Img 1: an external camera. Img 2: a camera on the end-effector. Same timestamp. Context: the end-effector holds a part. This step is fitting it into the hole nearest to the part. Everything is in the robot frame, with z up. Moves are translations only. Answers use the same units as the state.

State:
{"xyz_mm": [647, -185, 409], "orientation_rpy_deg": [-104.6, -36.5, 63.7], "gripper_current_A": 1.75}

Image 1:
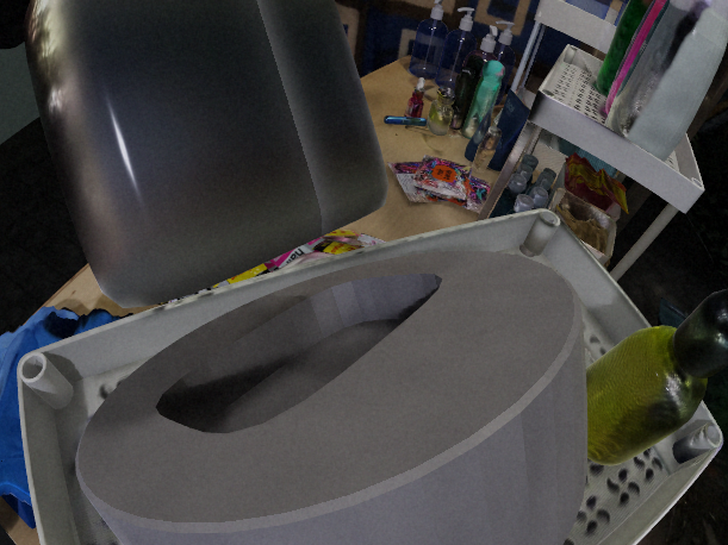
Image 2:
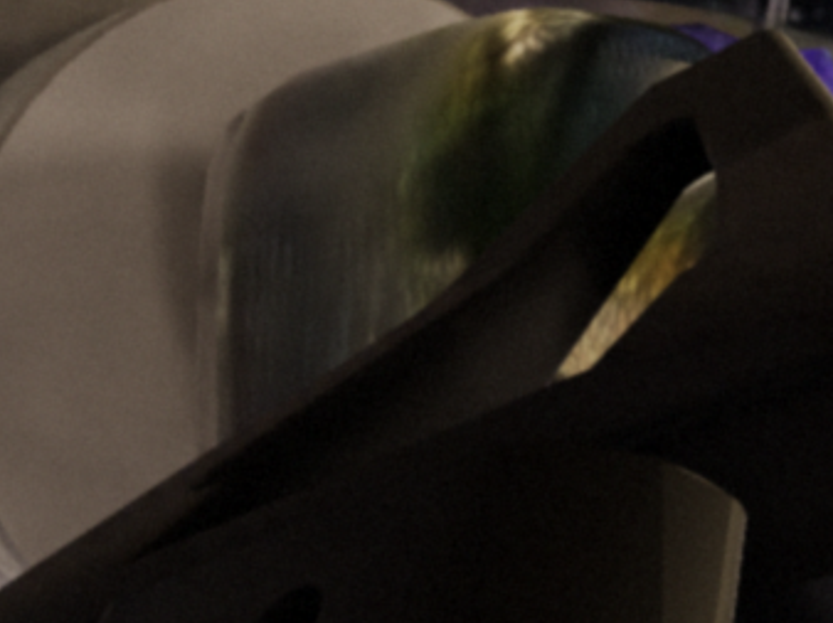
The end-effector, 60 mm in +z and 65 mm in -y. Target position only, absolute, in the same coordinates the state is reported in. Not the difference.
[647, -250, 469]
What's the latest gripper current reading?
1.75 A
